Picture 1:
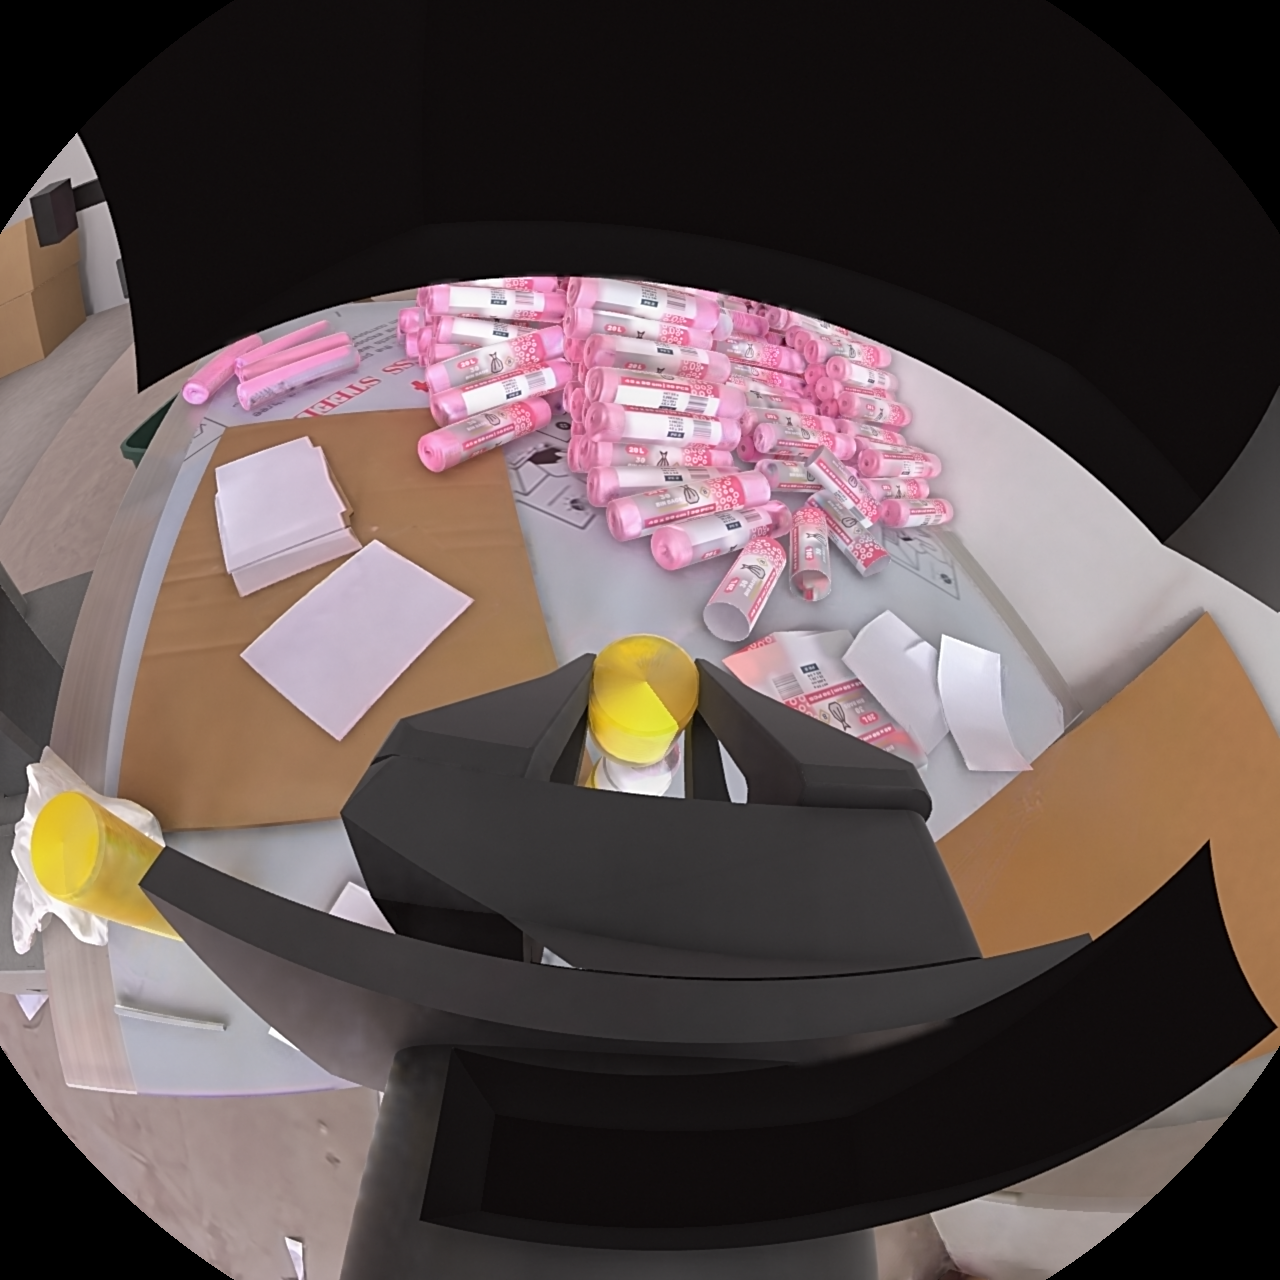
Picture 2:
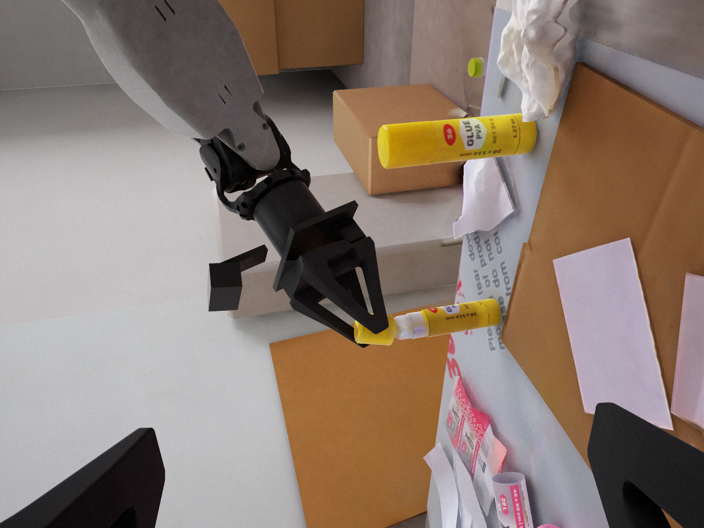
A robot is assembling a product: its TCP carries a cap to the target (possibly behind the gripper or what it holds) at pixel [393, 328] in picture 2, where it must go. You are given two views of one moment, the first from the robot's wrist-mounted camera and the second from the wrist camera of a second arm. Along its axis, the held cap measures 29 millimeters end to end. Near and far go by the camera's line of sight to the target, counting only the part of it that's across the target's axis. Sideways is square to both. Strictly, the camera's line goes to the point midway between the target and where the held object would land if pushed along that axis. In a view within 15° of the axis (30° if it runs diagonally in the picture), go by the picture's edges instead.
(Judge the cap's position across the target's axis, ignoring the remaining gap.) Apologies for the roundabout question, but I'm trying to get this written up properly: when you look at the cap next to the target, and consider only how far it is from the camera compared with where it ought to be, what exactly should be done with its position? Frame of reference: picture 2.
Move it farther from the camera

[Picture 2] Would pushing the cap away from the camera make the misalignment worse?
No

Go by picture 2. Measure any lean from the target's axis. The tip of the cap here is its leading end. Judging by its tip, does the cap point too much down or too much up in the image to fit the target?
down

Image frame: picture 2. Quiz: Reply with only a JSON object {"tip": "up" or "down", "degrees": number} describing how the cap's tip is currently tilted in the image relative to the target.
{"tip": "down", "degrees": 13}

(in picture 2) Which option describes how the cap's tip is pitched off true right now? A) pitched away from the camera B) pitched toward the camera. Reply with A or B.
A

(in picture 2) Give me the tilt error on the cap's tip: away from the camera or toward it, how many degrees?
Away from the camera, 4°

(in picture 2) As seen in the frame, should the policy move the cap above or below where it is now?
Above
